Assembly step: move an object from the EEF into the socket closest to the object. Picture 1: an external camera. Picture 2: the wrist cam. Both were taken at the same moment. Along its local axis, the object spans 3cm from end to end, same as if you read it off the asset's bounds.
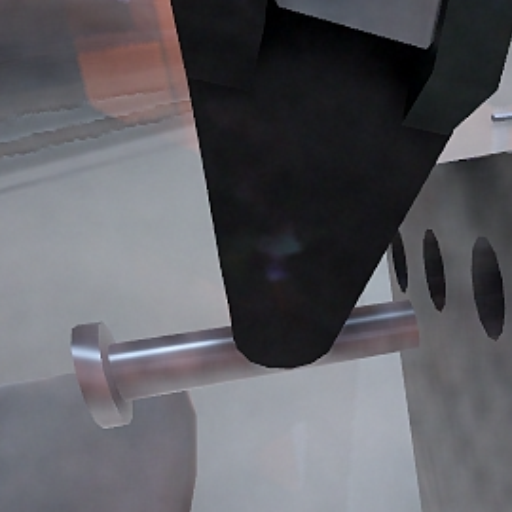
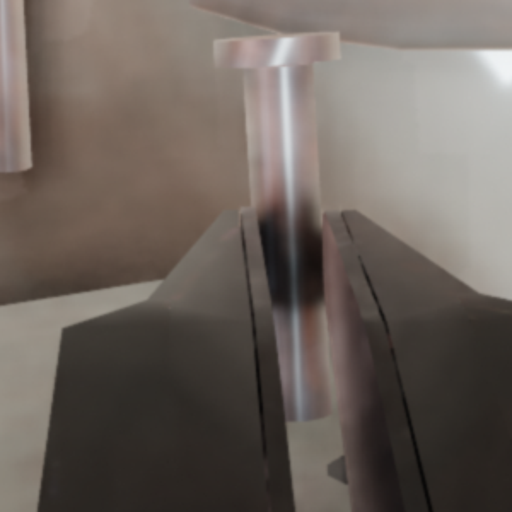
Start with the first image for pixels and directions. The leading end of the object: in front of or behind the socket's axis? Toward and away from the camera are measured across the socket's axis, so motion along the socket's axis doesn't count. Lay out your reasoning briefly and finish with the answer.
The first image: leading end at (412, 323), socket at (434, 270)
The second image: leading end at (298, 413), socket at (388, 467)
Let g be the gap along the axis, d the offset away from the first image's camera, and s the offset downward in the first image
s ≈ 5.7 mm
In the first image it looks 3.1 mm out along the axis: 0.97 g + 0.22 d - 0.01 s = 3.1
In the second image it looks -7.0 mm across the axis (right is positive): 0.77 d - 0.64 s = -7.0
Solving: g = 4.2 mm, d = -4.4 mm
So: in front

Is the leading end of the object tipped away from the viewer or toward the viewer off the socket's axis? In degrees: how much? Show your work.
Leading end at (412, 323)
30 mm back along its center line: (90, 377)
If it were straight, that would be at (85, 364)
The difference has a component of 1.5 px away from the viewer
At about 2.26 px/mm, that's 1.5 / 2.26 = 0.7 mm
Its tail end leans asin(0.7 / 30) = 1° that way, so its leading end points toward the viewer
So: toward, 1 degree

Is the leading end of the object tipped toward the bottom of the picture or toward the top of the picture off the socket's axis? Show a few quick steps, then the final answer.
Leading end at (412, 323)
30 mm back along its center line: (90, 377)
If it were straight, that would be at (85, 364)
The difference has a component of 13.8 px toward the bottom of the picture
At about 10.82 px/mm, that's 13.8 / 10.82 = 1.3 mm
Its tail end leans asin(1.3 / 30) = 2° that way, so its leading end points toward the top of the picture
So: up

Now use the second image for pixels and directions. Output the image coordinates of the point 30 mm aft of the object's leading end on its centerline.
(276, 36)

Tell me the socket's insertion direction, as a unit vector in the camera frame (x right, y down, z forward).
[0.07, 0.97, 0.21]

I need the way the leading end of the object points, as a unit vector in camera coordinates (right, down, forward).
[0.07, 0.98, 0.17]

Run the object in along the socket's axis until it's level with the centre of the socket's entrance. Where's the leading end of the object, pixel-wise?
(300, 463)

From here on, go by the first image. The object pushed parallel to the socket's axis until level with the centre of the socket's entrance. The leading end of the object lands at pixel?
(450, 319)
